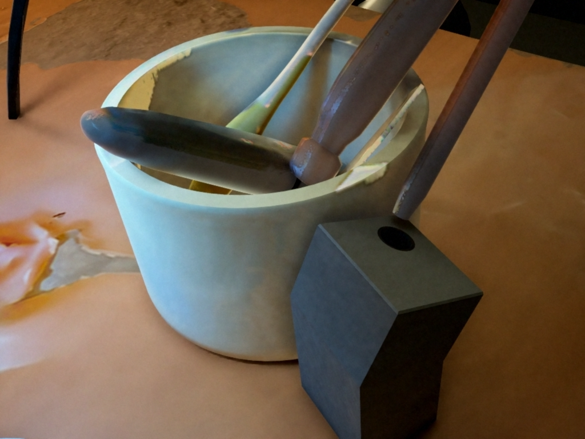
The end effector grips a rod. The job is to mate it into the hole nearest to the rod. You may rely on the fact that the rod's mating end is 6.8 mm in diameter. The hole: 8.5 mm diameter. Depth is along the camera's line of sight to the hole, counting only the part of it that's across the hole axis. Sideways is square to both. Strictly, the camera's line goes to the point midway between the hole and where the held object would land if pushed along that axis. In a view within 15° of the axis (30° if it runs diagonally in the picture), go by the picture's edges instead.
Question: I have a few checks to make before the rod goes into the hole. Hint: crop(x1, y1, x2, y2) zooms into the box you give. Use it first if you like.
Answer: crop(300, 130, 470, 300)
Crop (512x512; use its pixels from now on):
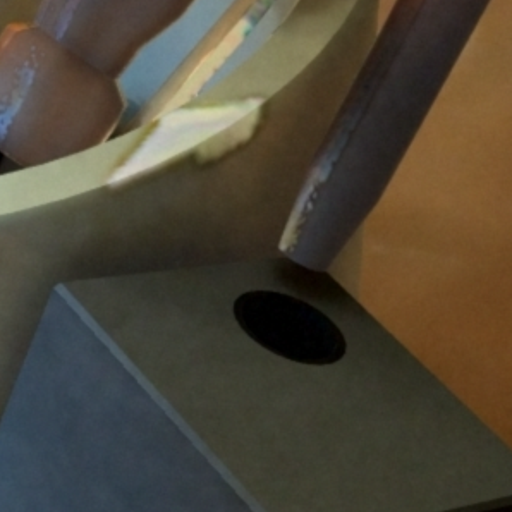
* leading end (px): [303, 257]
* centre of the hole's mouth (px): [289, 327]
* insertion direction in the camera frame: [-0.29, 0.80, 0.52]
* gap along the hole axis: 0.24 cm
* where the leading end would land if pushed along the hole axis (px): [293, 278]
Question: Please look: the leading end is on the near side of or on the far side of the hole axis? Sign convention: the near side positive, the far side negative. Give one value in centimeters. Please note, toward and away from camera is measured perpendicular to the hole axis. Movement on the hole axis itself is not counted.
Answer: -0.81
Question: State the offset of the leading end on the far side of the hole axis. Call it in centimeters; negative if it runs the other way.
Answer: 0.81
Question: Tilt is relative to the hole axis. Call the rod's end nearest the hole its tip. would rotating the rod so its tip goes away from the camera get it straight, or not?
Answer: yes
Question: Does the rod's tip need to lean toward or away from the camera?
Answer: It needs to lean away from the camera.
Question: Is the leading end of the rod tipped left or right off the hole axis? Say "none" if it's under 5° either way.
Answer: none
